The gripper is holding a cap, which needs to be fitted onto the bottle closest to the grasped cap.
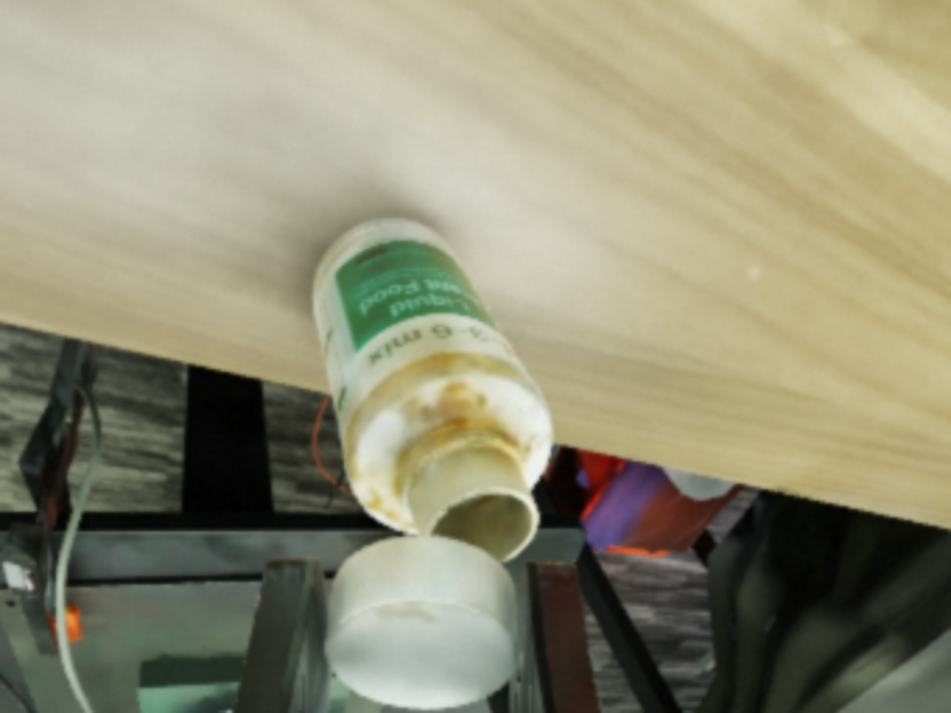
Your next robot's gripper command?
Swing the cap's back end 14.1° right and 4.9° to the far side, pivoting on its leading end. Move the cap 12.3 mm right and 10.9 mm to the far side. Then guide it straight on.
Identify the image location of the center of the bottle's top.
(482, 533)
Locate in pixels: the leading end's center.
(423, 597)
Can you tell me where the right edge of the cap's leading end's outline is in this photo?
(514, 583)
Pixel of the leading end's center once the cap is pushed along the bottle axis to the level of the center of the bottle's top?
(400, 517)
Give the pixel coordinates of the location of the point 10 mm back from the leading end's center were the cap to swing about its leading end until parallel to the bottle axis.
(440, 653)
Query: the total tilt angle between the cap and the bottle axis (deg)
14.9°
